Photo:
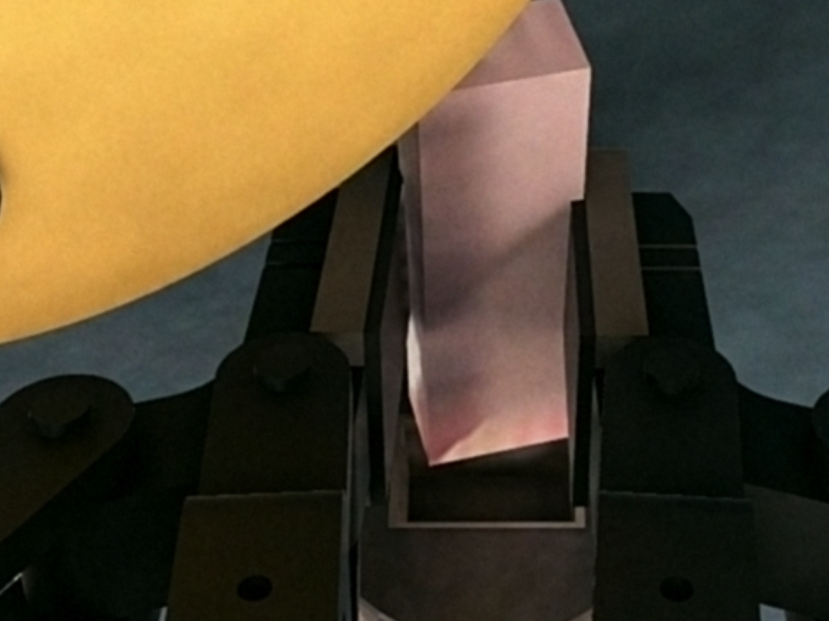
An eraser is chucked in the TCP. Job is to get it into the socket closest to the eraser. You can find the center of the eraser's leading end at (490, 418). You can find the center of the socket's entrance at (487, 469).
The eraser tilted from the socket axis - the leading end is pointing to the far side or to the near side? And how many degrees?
near side, 5 deg

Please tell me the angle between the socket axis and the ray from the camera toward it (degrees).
26 deg

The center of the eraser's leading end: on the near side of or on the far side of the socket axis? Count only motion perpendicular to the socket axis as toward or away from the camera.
far side

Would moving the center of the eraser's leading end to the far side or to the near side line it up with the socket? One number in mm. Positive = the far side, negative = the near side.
-5.9

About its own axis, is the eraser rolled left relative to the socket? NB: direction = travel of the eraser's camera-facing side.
no

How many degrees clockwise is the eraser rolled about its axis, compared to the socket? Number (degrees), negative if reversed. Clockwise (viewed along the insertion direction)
-16

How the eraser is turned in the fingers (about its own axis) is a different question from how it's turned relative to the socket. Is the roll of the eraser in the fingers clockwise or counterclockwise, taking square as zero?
counterclockwise

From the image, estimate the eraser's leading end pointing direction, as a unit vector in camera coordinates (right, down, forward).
[-0.05, 0.69, 0.72]

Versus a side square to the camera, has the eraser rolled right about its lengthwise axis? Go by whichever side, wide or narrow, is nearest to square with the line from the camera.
yes

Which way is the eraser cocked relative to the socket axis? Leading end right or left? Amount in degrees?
left, 1 deg

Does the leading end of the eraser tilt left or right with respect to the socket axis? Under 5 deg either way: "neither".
neither

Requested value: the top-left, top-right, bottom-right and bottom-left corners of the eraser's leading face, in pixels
(409, 400), (548, 369), (572, 436), (428, 470)

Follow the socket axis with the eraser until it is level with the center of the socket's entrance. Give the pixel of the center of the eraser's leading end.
(490, 428)

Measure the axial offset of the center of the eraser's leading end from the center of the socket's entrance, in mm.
2.7 mm

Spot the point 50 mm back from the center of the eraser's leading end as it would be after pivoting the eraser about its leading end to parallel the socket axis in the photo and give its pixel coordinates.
(484, 190)

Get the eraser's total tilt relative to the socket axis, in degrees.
5 deg
